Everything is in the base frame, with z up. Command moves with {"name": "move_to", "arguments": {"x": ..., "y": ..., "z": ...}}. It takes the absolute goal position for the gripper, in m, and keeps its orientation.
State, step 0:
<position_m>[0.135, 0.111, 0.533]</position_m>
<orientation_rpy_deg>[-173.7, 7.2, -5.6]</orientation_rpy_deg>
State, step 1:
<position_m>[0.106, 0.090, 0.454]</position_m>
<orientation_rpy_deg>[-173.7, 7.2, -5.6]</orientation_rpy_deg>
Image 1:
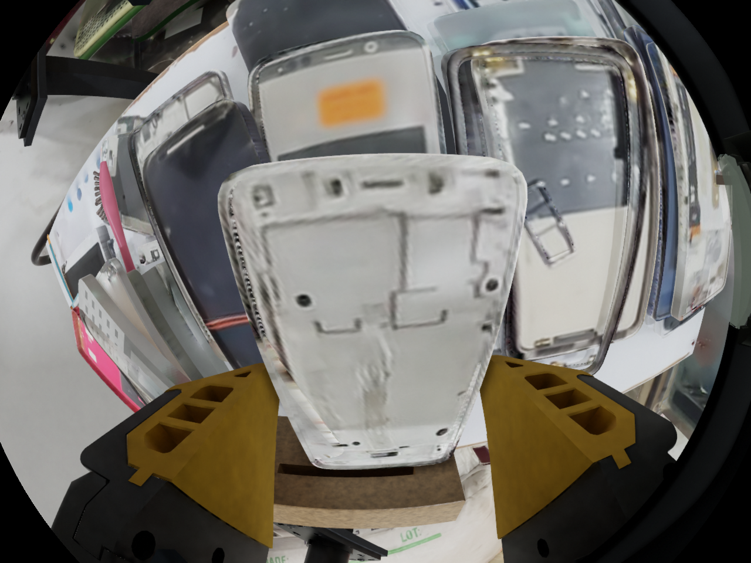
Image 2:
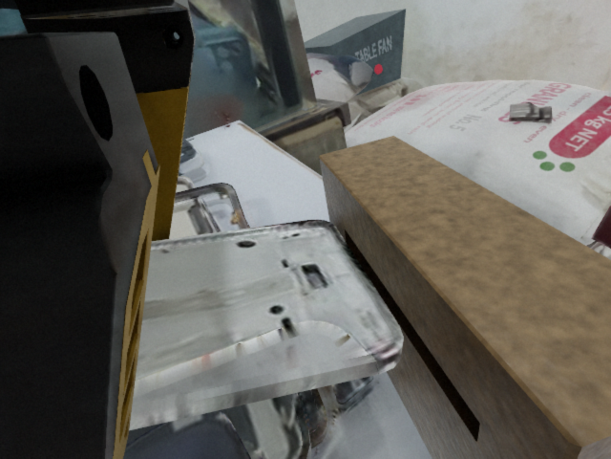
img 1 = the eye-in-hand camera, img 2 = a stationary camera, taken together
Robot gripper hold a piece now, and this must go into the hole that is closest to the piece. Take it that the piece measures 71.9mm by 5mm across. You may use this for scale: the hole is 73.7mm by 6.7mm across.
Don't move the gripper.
{"name": "move_to", "arguments": {"x": 0.106, "y": 0.090, "z": 0.454}}
